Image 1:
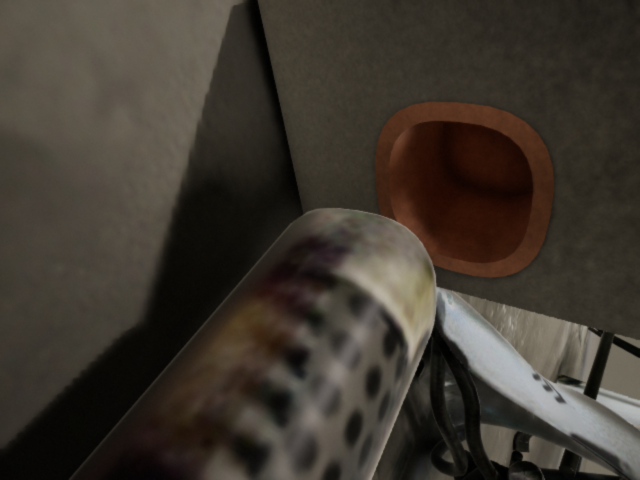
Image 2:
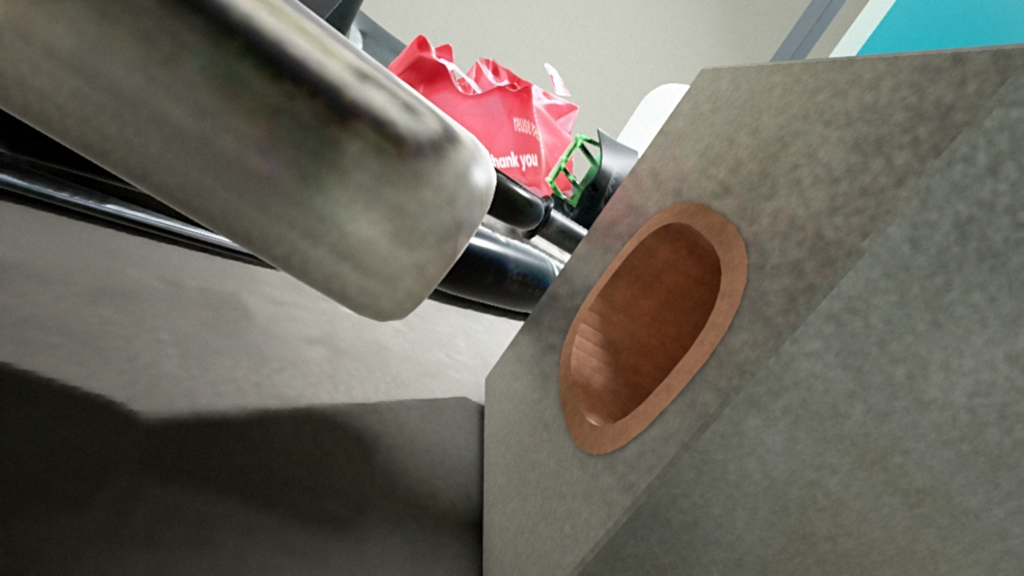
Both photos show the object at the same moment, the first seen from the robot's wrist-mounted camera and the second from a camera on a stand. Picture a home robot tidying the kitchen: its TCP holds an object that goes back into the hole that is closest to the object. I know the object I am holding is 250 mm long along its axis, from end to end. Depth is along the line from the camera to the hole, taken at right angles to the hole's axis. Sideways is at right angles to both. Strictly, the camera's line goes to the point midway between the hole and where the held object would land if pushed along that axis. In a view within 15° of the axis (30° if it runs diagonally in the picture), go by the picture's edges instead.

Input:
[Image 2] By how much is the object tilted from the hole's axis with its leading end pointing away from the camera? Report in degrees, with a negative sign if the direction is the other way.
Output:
4.7

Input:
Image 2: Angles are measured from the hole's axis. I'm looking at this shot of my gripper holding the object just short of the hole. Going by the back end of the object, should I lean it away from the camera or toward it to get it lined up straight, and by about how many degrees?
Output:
Away from the camera, 4.7°

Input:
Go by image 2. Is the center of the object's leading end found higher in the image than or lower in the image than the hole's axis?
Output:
Lower

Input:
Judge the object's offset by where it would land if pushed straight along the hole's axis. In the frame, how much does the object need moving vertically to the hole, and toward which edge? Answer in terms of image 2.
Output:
5 mm, toward the top edge

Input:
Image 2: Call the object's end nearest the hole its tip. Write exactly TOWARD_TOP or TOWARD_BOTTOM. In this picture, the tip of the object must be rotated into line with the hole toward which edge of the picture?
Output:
TOWARD_TOP

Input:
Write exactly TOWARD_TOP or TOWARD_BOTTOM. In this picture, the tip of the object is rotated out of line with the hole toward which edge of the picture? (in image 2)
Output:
TOWARD_BOTTOM

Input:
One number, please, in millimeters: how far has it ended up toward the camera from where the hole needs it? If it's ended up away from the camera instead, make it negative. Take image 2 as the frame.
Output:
-2 mm

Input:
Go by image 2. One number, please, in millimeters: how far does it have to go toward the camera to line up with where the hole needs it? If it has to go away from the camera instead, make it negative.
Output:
+2 mm

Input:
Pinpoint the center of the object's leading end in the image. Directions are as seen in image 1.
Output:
(369, 266)

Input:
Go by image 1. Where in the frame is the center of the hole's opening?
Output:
(454, 196)

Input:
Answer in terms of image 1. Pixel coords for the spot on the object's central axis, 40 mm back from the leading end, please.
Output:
(259, 440)

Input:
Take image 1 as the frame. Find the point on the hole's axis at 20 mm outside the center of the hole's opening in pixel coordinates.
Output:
(420, 239)

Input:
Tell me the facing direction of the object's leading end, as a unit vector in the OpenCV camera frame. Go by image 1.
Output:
[0.47, -0.60, 0.65]

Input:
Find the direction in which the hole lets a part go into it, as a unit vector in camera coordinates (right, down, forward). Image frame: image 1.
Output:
[0.56, -0.53, 0.64]

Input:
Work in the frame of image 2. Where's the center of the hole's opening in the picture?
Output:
(633, 316)

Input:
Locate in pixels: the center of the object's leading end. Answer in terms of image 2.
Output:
(450, 243)

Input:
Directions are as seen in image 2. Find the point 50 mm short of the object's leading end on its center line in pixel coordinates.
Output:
(136, 32)

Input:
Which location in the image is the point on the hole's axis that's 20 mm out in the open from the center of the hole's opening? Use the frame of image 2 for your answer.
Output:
(536, 258)

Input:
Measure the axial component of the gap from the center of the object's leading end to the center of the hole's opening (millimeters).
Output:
33 mm

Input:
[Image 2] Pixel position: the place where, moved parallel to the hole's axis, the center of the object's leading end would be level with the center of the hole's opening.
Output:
(614, 338)

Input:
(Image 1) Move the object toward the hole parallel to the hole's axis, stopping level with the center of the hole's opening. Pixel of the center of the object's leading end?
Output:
(433, 191)

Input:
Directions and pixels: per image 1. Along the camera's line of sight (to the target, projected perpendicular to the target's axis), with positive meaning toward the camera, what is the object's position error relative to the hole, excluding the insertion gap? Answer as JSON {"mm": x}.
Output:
{"mm": -2}

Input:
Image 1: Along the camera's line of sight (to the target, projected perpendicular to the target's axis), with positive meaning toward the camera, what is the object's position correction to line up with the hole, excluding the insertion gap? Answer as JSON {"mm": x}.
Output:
{"mm": 2}
